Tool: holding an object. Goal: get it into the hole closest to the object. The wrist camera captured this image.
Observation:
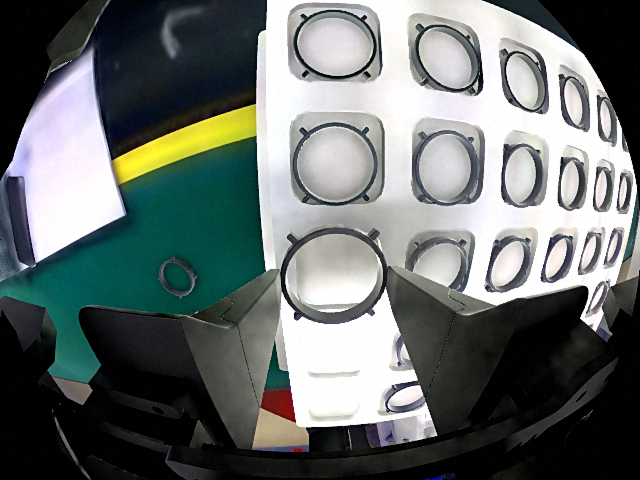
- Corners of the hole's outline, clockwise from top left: x=293, y=233, x=382, y=230, x=376, y=306, x=297, y=310
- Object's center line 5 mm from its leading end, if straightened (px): x=334, y=278
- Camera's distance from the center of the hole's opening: 16.1 cm
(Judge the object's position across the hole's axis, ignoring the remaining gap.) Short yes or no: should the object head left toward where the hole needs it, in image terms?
No
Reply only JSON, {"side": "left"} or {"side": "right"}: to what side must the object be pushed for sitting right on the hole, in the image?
{"side": "right"}
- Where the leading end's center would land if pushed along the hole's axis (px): x=327, y=244
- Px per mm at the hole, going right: 1.6
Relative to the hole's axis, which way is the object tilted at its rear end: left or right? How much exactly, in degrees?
0°
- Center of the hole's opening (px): x=338, y=273
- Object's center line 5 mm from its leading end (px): x=334, y=278
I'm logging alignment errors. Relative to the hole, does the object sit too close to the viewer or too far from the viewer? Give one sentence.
It sits too close to the viewer.
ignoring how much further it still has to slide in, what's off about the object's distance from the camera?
it's too close
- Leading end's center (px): x=333, y=273
